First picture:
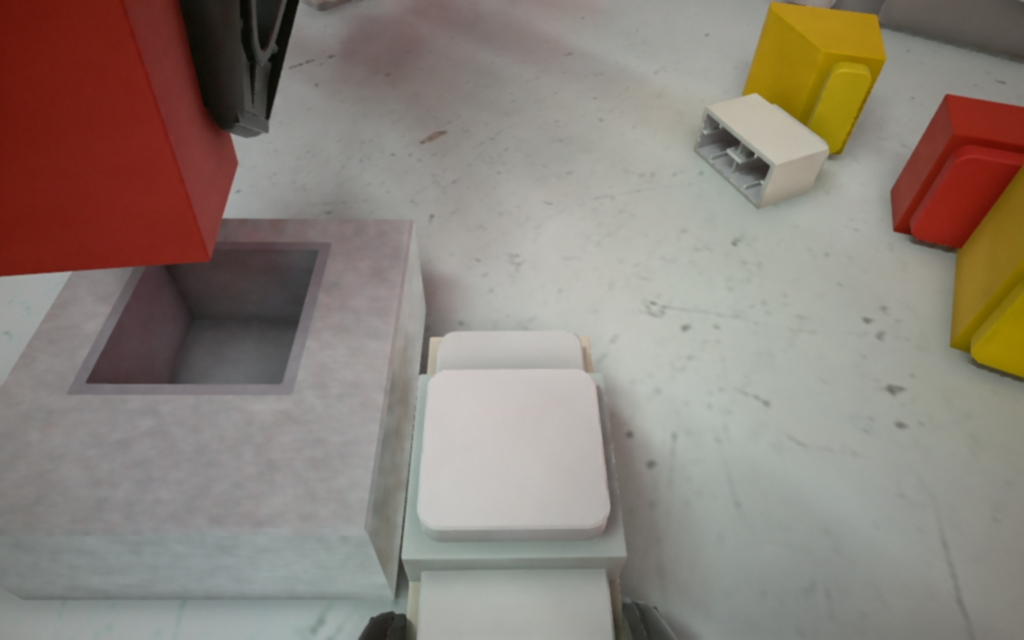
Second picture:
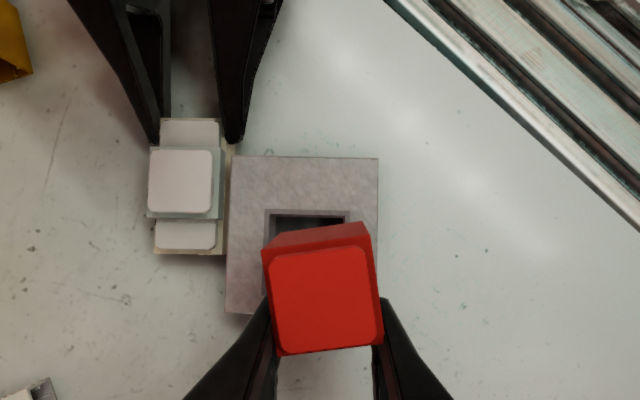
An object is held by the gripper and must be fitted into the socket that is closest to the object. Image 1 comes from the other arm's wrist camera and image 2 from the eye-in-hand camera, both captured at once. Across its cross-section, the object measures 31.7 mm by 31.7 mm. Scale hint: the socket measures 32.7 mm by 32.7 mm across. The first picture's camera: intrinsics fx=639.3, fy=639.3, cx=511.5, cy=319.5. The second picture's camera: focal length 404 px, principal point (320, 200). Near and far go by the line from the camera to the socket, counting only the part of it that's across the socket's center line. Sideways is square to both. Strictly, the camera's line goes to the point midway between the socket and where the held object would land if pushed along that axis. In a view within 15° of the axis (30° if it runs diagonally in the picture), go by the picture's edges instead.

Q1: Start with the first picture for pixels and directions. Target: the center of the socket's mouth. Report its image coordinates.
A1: (212, 310)
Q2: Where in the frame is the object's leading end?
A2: (125, 213)
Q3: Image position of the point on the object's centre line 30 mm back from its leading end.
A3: (44, 21)
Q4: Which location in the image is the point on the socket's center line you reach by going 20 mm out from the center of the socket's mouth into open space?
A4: (169, 227)
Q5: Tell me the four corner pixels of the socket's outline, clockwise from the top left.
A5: (154, 248), (319, 249), (281, 384), (84, 383)
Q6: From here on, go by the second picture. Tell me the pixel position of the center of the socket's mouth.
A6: (306, 252)
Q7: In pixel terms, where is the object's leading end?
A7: (327, 267)
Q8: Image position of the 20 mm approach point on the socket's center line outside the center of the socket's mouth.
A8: (303, 254)
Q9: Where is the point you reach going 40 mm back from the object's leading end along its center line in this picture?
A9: (322, 298)
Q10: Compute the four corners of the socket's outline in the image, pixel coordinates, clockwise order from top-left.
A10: (269, 213), (345, 215), (343, 292), (266, 290)
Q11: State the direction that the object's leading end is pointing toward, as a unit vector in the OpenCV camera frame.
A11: [0.05, -0.05, 1.00]
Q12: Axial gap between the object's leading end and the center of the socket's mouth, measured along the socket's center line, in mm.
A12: 19 mm
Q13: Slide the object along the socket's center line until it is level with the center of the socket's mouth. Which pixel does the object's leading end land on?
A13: (327, 264)
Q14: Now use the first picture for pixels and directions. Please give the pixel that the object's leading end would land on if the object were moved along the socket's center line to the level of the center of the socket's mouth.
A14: (170, 291)
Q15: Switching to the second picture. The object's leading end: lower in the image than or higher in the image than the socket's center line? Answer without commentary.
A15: lower
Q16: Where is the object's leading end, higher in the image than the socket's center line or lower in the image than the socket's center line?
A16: lower
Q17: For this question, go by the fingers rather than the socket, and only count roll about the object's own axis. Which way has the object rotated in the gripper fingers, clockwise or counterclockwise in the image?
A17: Counterclockwise
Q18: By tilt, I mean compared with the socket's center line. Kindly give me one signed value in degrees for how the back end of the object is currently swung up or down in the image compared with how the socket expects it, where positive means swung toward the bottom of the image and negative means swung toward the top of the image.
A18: +8.2°
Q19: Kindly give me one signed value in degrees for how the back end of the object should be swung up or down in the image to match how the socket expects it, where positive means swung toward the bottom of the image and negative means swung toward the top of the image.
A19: -8.2°
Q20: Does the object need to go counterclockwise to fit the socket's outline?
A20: No
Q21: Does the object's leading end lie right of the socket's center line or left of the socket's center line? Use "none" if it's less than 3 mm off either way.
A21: right
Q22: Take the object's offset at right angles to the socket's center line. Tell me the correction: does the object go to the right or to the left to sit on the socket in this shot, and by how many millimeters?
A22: To the left, 9 millimeters
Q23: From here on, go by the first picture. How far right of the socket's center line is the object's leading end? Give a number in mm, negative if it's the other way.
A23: -5
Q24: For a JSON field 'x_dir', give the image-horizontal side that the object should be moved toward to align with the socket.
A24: right
